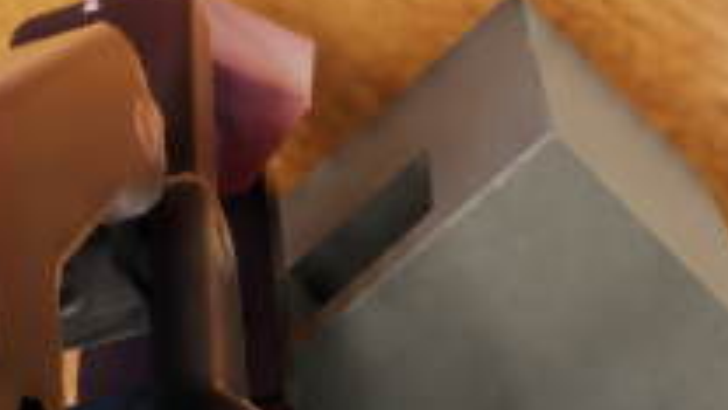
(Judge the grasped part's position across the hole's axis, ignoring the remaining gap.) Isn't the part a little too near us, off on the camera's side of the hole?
No

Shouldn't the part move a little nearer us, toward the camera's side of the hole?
Yes

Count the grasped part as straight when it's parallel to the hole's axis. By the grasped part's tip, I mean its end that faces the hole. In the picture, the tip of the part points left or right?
right
